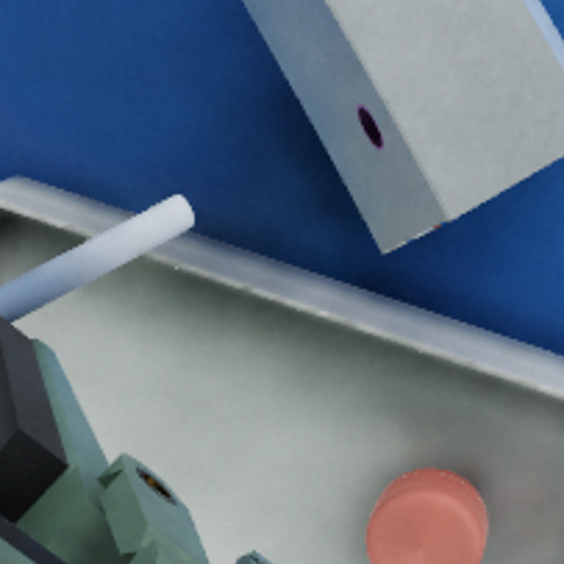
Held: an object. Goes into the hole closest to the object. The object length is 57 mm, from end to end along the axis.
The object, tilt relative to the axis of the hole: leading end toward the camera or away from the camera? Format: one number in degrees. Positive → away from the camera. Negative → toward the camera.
+13
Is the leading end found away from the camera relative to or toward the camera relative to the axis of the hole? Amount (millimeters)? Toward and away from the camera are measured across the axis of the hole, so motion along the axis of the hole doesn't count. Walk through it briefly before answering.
Leading end at (187, 209), hole at (370, 127)
Gap along the axis ≈ 34.7 mm
Pushed straight in, it lands at (370, 112)
Its miss has a component of 6.7 px toward the camera
Scale that way ≈ 1.59 px/mm
Offset = 6.7 / 1.59 = 4.2 mm
So: 4.2 mm toward
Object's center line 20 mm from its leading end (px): (81, 265)
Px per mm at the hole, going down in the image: 5.9
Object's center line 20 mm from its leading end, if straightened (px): (78, 266)
